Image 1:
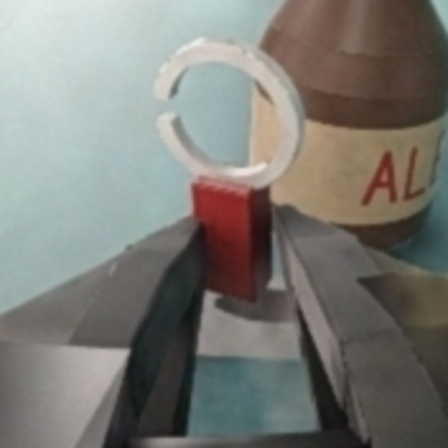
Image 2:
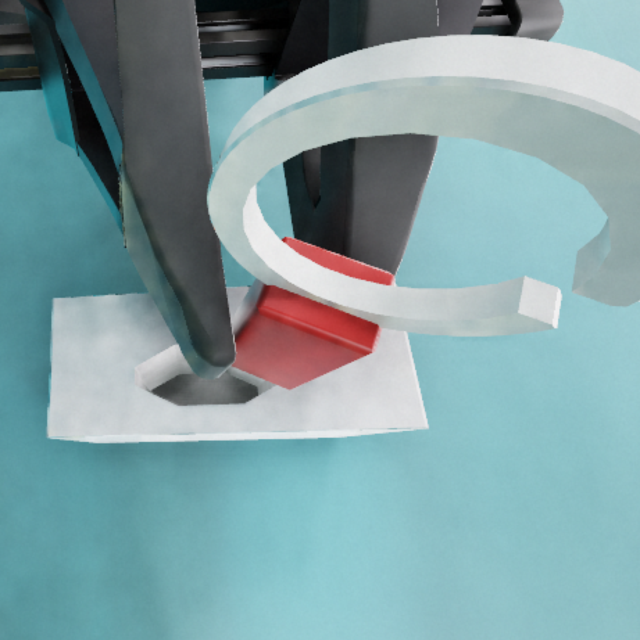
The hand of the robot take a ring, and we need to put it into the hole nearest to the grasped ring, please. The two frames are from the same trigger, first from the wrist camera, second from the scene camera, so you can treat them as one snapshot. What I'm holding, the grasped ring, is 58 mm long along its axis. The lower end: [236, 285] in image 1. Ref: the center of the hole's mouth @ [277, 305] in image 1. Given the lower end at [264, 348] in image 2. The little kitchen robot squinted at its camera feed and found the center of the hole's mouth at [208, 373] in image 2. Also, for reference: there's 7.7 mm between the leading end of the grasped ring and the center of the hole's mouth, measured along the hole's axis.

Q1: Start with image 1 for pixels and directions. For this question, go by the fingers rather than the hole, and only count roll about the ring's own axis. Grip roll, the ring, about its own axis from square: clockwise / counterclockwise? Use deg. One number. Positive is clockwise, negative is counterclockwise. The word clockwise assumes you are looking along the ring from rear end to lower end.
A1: 26
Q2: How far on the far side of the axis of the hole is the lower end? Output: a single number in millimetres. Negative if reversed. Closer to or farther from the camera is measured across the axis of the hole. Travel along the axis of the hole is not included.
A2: -3
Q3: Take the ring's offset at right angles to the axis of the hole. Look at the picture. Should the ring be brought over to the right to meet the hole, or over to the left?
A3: right
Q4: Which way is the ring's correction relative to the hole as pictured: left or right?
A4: Right
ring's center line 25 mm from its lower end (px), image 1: [230, 190]
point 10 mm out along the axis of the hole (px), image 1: [280, 271]
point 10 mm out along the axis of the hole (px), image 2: [210, 363]
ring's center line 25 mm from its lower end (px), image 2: [317, 300]
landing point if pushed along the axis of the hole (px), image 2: [257, 357]
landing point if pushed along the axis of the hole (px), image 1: [235, 311]
